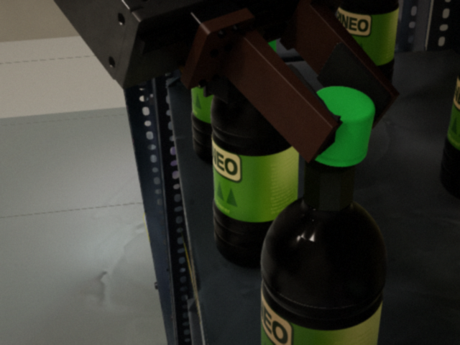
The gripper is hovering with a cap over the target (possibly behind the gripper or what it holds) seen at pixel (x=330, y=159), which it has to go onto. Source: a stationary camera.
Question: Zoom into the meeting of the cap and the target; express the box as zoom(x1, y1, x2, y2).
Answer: zoom(280, 70, 400, 190)
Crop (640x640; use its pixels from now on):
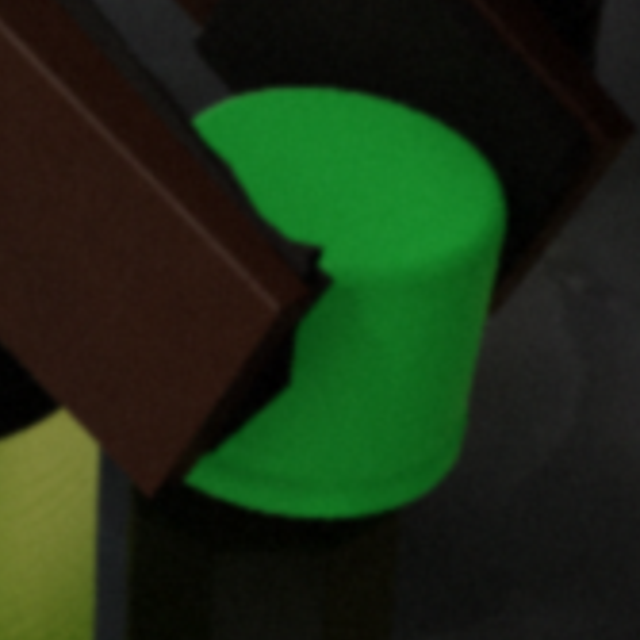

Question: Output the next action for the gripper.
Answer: Tilt the cap's tail end 7 degrees left and 5 degrees away from the camera, pivoting on its leading end. Shift the cap 2 mm left and 2 mm towards the camera. Then guide it straight on.
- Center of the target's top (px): x=265, y=480
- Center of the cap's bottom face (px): x=288, y=410
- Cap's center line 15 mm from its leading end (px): x=318, y=271
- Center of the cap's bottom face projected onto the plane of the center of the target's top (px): x=285, y=467
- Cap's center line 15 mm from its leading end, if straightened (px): x=299, y=260
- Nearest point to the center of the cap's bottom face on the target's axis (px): x=268, y=423
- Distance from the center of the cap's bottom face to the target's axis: 3 mm
